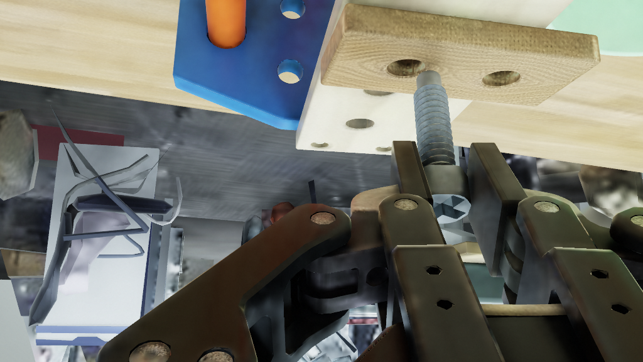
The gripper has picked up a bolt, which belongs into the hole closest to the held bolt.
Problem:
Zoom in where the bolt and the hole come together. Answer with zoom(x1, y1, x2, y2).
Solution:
zoom(350, 30, 520, 200)
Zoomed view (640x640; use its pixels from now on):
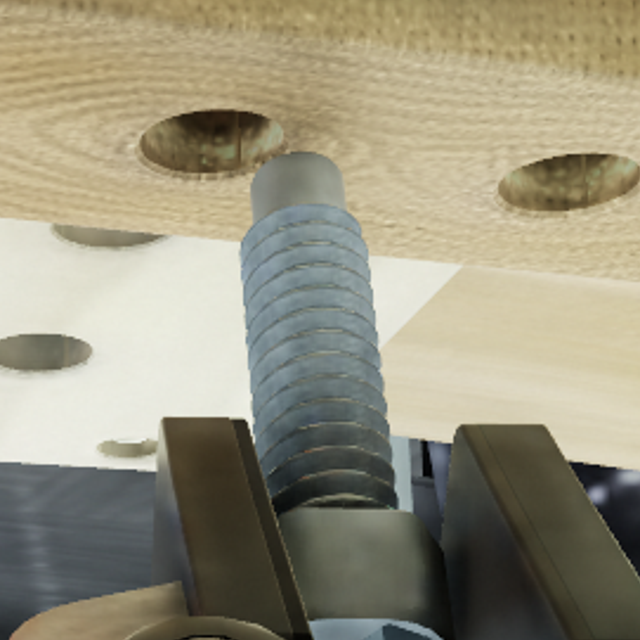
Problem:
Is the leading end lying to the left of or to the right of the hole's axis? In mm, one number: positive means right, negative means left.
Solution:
7.5
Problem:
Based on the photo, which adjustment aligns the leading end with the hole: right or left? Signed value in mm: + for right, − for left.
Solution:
-7.5
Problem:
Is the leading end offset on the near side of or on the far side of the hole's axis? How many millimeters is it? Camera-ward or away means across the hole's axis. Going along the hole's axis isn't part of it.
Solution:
0.6 mm to the near side
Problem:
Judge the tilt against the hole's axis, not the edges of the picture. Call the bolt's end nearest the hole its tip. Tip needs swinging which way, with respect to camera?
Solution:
Toward the camera.
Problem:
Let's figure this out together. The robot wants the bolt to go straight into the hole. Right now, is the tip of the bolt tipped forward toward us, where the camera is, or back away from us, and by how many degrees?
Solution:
Back away from us, 17.7 degrees.
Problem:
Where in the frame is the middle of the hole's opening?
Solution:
[211, 145]
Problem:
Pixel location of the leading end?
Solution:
[296, 181]
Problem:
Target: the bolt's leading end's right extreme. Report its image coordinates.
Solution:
[343, 176]
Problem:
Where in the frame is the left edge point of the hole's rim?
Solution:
[139, 150]
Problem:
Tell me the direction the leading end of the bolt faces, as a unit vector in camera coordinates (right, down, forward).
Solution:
[0.03, -0.83, 0.55]
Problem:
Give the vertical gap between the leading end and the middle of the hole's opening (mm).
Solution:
4.4
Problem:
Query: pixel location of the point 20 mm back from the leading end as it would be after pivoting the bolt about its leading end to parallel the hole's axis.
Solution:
[304, 388]
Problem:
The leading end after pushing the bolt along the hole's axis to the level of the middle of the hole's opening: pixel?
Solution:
[294, 137]
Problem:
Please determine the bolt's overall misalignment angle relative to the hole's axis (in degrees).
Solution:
17.8
